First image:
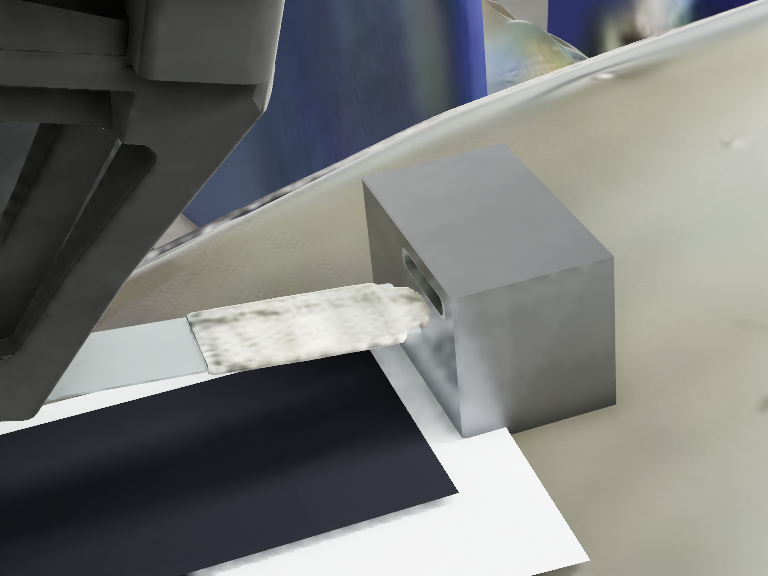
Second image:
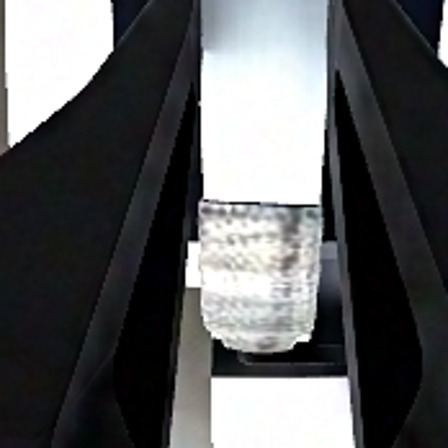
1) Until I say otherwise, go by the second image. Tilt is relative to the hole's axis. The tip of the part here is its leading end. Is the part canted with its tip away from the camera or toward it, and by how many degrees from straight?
Tip away from the camera, 6°
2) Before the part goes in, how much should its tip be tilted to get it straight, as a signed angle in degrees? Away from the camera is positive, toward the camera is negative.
-6°
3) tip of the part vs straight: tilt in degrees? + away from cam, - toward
+6°
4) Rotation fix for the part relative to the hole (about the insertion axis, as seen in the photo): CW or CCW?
CCW
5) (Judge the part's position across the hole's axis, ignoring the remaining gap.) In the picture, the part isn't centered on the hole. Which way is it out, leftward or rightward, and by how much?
Leftward, 8 mm
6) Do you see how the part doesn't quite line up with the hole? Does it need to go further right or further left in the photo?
It needs to go further right.
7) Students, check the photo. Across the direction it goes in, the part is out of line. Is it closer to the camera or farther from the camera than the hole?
Closer
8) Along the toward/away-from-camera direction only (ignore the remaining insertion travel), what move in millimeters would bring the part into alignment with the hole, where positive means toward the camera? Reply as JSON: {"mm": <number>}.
{"mm": -1}
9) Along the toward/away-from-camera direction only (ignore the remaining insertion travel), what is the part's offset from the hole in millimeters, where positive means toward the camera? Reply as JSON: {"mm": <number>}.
{"mm": 1}
